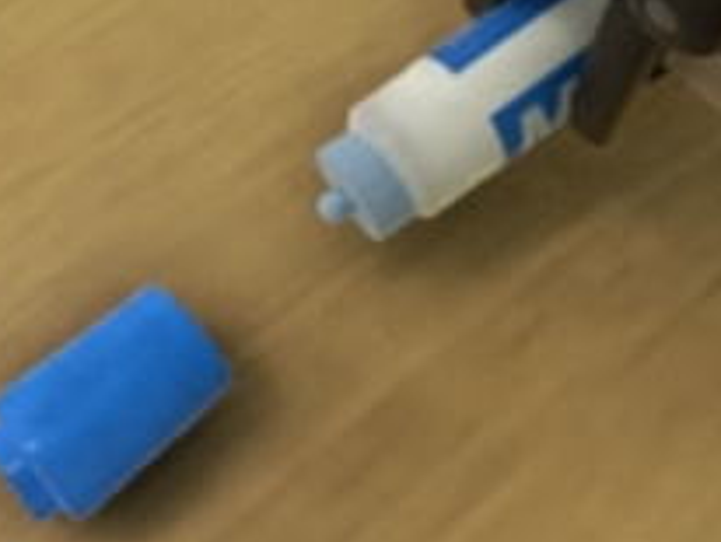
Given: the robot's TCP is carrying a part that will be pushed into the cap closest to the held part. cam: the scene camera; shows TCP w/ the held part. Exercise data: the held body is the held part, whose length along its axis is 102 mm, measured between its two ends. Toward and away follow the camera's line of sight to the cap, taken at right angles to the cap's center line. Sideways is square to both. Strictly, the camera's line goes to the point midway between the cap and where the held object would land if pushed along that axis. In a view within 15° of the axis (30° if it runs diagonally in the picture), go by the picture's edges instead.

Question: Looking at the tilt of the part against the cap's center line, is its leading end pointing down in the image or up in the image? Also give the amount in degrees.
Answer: up, 5 degrees

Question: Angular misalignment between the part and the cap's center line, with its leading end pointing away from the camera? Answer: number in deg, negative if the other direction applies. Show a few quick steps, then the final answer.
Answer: Leading end at (321, 215)
30 mm back along its center line: (507, 82)
If it were straight, that would be at (480, 79)
The difference has a component of 21.8 px toward the camera
At about 3.79 px/mm, that's 21.8 / 3.79 = 5.8 mm
Its rear end leans asin(5.8 / 30) = 11° that way, so its leading end points away from the camera
Final answer: 11

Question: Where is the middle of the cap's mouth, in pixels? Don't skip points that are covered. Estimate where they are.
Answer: (190, 334)

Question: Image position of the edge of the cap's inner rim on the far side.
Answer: (182, 340)

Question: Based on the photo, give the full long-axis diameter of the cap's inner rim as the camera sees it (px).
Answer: 116 px

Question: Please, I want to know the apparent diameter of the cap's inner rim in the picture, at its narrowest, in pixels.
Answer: 20 px

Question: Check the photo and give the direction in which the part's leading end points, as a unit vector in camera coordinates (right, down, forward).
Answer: [-0.82, 0.56, -0.14]

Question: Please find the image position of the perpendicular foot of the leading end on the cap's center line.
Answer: (315, 226)

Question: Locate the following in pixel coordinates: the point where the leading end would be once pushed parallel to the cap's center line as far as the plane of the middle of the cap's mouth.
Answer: (192, 326)

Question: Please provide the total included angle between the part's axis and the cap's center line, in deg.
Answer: 12 degrees
